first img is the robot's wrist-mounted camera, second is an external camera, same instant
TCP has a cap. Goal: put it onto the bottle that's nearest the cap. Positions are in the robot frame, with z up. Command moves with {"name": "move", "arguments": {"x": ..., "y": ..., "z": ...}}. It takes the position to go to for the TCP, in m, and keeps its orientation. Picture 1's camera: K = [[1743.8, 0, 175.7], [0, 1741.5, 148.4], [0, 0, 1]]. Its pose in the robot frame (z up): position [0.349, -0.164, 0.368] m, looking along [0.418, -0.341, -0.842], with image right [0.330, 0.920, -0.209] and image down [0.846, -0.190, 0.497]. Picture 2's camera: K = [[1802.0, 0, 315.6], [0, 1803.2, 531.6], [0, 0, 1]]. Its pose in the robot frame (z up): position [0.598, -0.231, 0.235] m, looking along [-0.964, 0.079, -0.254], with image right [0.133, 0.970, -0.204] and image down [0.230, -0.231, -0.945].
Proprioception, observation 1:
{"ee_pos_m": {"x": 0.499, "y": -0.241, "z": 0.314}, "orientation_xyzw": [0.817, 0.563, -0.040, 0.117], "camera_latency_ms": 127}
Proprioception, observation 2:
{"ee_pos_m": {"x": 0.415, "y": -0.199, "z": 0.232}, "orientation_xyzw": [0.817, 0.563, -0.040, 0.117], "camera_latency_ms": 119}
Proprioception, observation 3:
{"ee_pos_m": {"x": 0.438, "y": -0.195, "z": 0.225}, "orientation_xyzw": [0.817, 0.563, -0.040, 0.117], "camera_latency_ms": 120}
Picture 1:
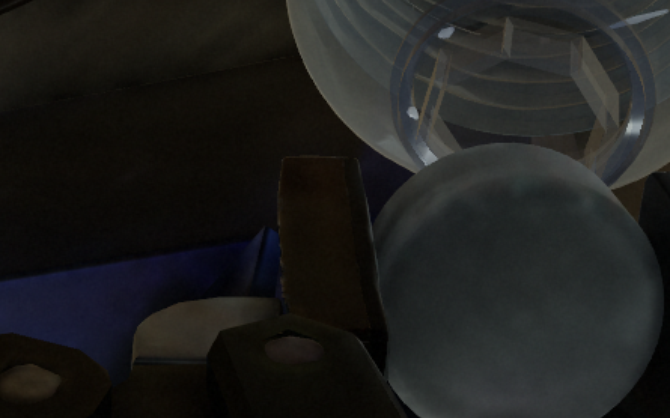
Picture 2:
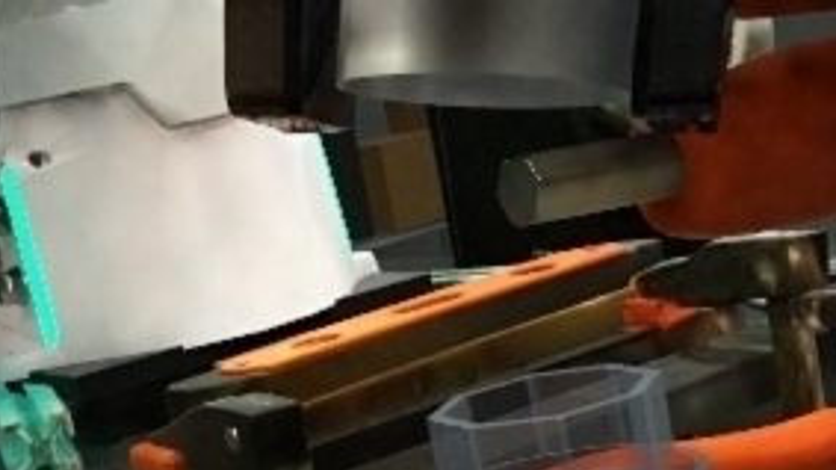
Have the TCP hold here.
{"name": "move", "arguments": {"x": 0.438, "y": -0.195, "z": 0.225}}
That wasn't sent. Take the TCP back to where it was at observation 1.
{"name": "move", "arguments": {"x": 0.499, "y": -0.241, "z": 0.314}}
